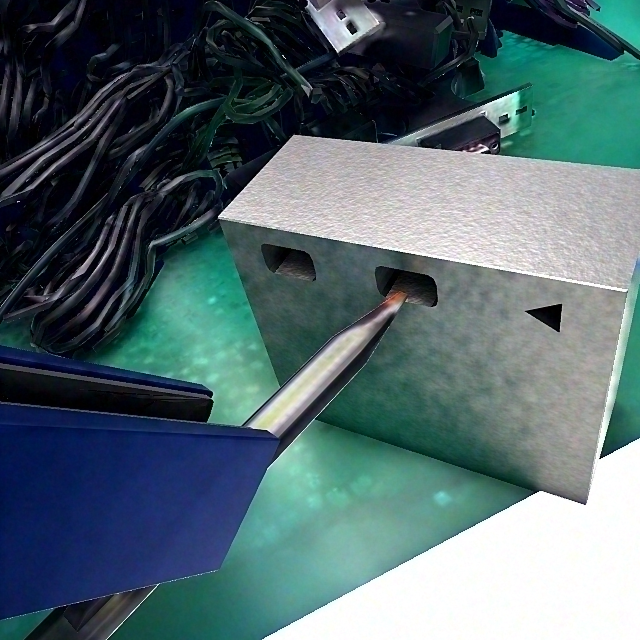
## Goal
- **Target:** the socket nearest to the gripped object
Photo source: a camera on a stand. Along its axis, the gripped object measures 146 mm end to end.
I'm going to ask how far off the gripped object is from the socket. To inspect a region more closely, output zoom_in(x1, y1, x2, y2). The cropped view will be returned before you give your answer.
zoom_in(310, 230, 460, 380)
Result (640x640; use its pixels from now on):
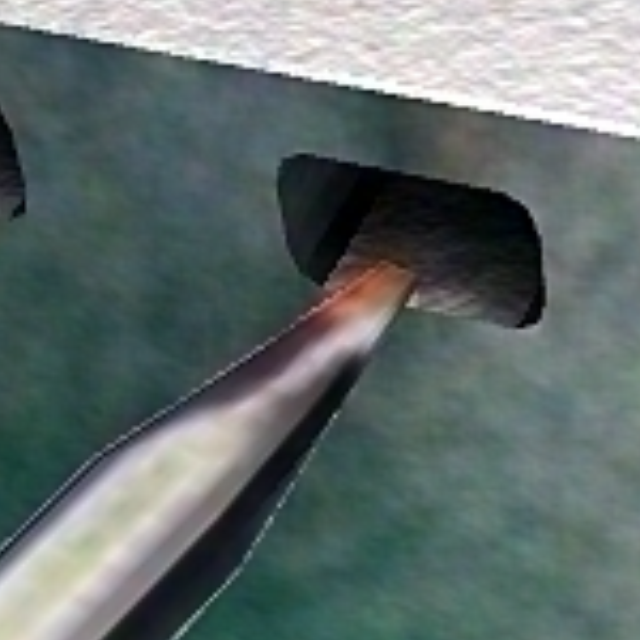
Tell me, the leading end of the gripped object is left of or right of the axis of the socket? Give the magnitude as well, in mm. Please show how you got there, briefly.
Leading end at (401, 272), socket at (409, 241)
Gap along the axis ≈ 2.3 mm
Pushed straight in, it lands at (417, 245)
Its miss has a component of 9.1 px right
Scale that way ≈ 18.09 px/mm
Offset = 9.1 / 18.09 = 0.5 mm
So: right, 0.5 mm
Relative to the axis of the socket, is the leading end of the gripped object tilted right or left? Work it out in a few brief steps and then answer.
Leading end at (401, 272)
20 mm back along its center line: (171, 507)
If it were straight, that would be at (248, 532)
The difference has a component of 79.7 px left
At about 19.5 px/mm, that's 79.7 / 19.5 = 4.1 mm
Its rear end leans asin(4.1 / 20) = 12° that way, so its leading end points right
So: right
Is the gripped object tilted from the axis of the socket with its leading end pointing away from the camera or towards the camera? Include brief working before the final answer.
If it were straight, the gripped object would be seen about 50° from end-on
It's seen about 58° from end-on
Its rear end leans 58 - 50 = 8° away from the camera, so its leading end points towards the camera
So: towards
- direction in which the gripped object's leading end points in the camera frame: [0.65, -0.63, 0.43]
